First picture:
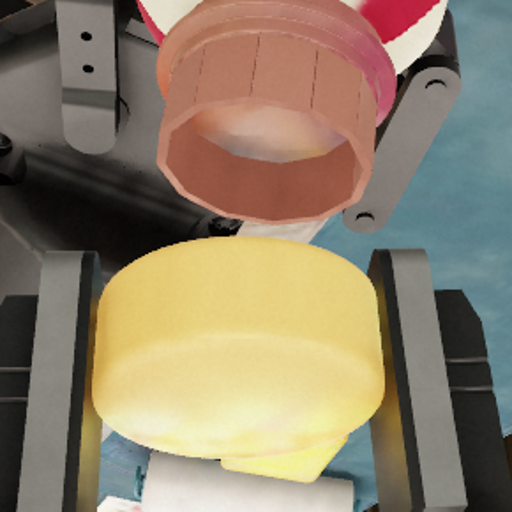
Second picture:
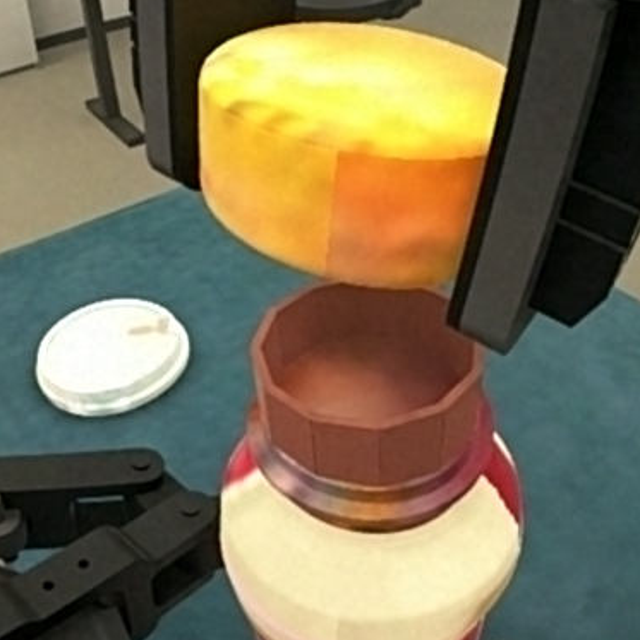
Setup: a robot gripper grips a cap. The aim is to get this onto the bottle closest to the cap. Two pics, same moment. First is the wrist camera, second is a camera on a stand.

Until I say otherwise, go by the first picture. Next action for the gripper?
Swing the cap's rear end 9° left and 2° to the far side, pivoting on its leading end. Then push it straight on.
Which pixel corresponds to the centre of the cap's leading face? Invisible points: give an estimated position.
[240, 300]
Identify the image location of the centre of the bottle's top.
[262, 168]
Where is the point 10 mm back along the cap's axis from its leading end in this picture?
[242, 365]
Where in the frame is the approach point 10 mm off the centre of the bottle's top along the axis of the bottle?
[254, 223]
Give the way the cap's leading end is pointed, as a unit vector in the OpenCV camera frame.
[-0.06, -0.84, 0.55]
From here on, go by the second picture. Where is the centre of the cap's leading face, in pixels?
[362, 194]
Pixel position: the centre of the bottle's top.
[368, 340]
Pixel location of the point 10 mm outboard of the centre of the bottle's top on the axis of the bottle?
[366, 282]
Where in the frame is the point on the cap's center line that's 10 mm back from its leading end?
[372, 120]
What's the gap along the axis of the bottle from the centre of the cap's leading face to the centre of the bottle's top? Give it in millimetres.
23.1 mm
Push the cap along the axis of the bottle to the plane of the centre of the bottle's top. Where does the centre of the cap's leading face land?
[368, 338]
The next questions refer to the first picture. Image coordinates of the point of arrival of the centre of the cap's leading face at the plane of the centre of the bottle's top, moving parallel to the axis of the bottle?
[261, 166]
